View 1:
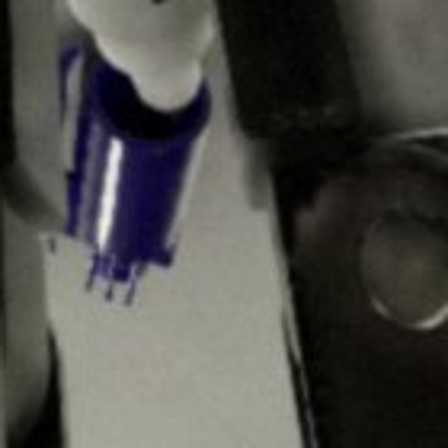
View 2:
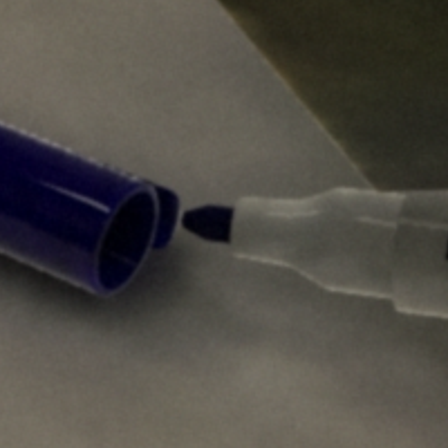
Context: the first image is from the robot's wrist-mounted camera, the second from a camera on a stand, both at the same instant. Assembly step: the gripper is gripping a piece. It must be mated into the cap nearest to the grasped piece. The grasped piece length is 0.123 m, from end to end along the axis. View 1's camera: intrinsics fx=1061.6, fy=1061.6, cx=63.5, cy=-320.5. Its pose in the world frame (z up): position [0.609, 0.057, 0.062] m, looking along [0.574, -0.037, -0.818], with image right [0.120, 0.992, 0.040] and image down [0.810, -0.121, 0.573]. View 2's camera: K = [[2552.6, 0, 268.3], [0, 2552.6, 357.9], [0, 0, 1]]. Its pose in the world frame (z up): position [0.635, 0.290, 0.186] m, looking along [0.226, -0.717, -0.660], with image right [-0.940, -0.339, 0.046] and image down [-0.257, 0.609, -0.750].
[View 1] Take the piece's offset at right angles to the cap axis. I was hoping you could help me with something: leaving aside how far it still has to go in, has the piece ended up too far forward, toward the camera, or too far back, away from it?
forward
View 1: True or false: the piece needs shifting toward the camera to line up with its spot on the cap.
False
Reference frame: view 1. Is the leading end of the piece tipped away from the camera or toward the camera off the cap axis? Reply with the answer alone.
Away
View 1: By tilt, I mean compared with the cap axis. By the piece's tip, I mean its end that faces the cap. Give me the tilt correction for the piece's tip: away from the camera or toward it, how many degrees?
Toward the camera, 11°
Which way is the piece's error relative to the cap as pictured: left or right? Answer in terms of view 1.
Right
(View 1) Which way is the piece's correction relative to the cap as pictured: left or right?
Left
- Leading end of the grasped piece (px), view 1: (174, 110)
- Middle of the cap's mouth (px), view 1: (150, 93)
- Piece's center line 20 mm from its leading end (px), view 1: (152, 18)
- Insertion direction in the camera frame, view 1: [-0.07, 0.82, 0.57]
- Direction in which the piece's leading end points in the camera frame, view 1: [0.18, 0.73, 0.65]
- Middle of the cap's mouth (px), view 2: (126, 240)
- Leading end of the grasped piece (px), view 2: (180, 218)
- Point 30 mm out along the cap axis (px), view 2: (332, 328)
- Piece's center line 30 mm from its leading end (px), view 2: (418, 249)
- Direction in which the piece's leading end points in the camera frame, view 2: [-0.96, -0.13, 0.25]
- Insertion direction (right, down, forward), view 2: [-0.86, -0.37, 0.36]
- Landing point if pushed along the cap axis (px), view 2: (123, 194)
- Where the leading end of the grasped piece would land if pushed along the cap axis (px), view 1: (165, 152)
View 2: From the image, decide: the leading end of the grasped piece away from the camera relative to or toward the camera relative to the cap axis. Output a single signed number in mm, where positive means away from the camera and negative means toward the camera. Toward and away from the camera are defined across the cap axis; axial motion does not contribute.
-6.1
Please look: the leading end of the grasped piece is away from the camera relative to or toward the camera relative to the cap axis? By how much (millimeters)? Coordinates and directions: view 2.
Toward, 6.1 mm
